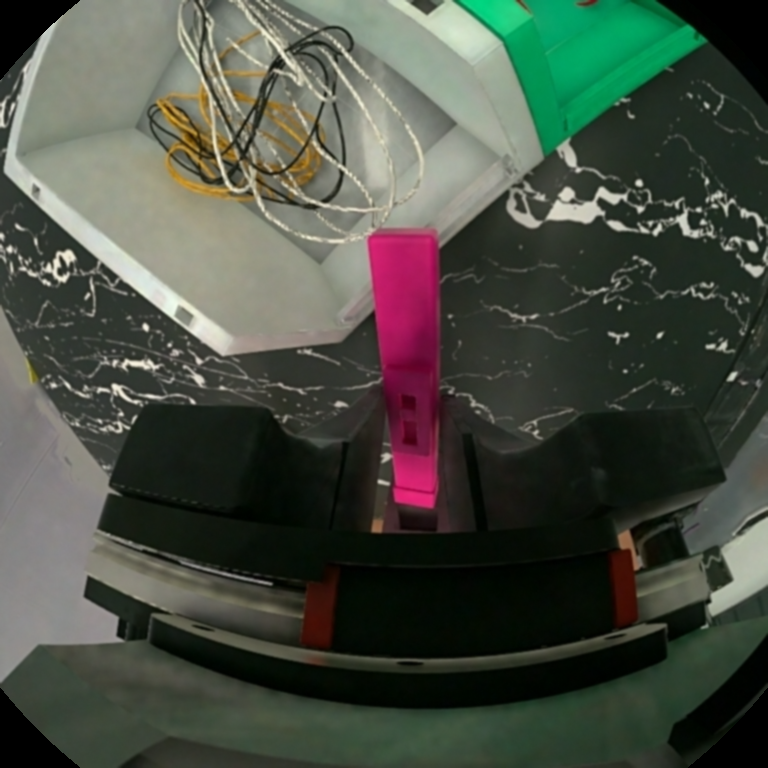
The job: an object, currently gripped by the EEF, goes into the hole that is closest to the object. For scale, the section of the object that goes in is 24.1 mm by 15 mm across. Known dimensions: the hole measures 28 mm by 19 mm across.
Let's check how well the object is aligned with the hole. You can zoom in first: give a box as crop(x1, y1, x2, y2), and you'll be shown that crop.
crop(320, 380, 510, 570)
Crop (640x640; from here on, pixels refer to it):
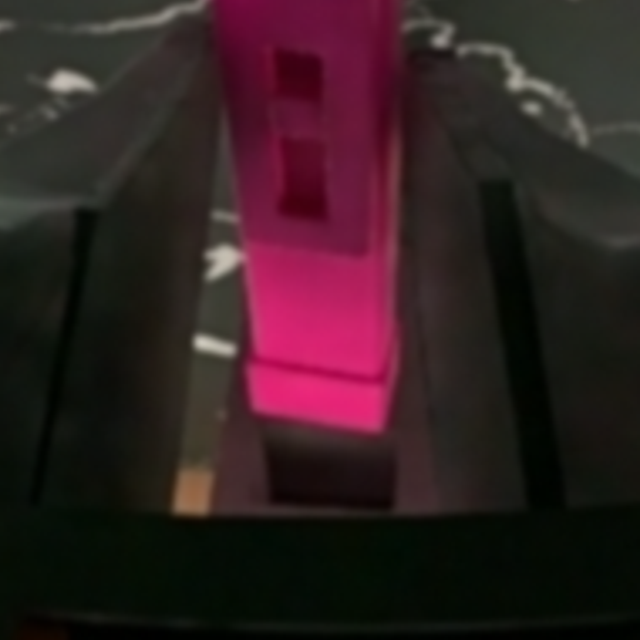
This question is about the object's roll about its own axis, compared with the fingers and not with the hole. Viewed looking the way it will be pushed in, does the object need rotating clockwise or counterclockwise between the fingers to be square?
counterclockwise
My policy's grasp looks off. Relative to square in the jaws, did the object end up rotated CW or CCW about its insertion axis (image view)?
CW
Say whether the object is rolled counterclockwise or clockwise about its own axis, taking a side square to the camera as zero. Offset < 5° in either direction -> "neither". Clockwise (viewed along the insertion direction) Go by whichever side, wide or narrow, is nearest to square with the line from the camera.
Clockwise
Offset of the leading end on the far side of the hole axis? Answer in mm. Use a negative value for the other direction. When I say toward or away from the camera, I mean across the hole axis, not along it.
+5.6
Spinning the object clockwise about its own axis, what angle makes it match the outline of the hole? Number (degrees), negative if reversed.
-7
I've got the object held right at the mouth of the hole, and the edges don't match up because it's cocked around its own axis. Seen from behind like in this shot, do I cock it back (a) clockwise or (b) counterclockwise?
b
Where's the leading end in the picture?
(325, 389)
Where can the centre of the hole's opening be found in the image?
(325, 465)
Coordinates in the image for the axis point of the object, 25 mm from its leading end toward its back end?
(323, 311)
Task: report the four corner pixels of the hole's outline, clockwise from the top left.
(259, 419), (401, 427), (395, 513), (246, 503)
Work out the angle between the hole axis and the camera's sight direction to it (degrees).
28
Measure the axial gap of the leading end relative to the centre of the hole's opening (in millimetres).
19.4
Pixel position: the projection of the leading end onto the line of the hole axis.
(323, 416)
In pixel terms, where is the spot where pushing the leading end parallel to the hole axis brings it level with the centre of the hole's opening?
(327, 440)
